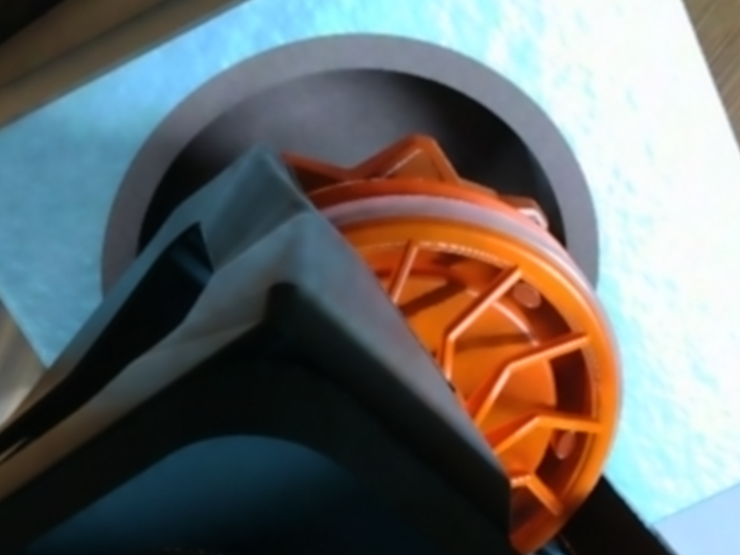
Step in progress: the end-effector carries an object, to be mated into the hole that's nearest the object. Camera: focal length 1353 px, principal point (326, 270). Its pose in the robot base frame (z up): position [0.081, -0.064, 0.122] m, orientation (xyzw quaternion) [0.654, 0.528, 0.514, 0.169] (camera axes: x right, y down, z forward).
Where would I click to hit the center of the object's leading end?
(365, 323)
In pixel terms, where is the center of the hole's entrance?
(353, 280)
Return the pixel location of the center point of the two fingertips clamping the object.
(391, 337)
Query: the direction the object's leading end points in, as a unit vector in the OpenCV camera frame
[-0.12, -0.45, 0.88]
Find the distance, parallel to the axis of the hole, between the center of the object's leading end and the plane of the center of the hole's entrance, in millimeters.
7 mm
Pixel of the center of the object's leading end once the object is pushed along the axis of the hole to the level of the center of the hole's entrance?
(359, 299)
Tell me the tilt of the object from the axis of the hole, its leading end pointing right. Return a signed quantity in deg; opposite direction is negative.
-1
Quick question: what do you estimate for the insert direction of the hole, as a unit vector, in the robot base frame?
[0.58, 0.38, -0.72]
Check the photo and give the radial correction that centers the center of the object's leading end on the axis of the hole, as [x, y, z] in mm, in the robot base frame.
[-2.2, -0.1, -1.8]
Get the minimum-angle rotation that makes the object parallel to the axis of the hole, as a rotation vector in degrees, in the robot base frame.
[2, -4, -1]
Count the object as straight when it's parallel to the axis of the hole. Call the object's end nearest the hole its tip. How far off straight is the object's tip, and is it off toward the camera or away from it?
4°, toward the camera
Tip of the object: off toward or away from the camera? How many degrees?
Toward, 4°
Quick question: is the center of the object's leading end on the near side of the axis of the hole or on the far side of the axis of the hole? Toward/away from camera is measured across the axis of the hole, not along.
far side
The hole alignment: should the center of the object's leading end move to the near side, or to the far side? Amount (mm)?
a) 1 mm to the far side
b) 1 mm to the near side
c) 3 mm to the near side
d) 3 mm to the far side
c
